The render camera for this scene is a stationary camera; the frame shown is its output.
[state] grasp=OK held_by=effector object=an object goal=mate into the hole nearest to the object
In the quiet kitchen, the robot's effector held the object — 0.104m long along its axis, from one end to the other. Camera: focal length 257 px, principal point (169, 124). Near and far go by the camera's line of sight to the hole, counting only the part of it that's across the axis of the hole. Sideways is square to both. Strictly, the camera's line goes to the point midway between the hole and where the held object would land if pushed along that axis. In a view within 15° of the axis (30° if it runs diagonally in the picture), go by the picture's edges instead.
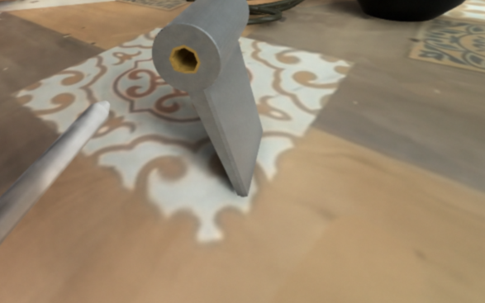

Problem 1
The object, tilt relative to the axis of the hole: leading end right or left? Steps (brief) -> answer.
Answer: Leading end at (106, 103)
30 mm back along its center line: (13, 205)
If it were straight, that would be at (8, 200)
The difference has a component of 6.7 px right
At about 5.92 px/mm, that's 6.7 / 5.92 = 1.1 mm
Its rear end leans asin(1.1 / 30) = 2° that way, so its leading end points left
Answer: Left
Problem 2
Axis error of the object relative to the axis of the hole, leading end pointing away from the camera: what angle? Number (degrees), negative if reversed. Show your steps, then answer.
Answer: If it were straight, the object would be seen about 52° from end-on
It's seen about 54° from end-on
Its rear end leans 54 - 52 = 2° farther from the camera, so its leading end points closer to the camera
Answer: -2
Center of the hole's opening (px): (184, 60)
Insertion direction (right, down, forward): [0.40, -0.61, 0.68]
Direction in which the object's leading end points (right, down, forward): [0.39, -0.65, 0.65]
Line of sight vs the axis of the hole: 34°
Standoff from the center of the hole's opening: 28.8 mm
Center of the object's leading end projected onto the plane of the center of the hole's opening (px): (155, 54)
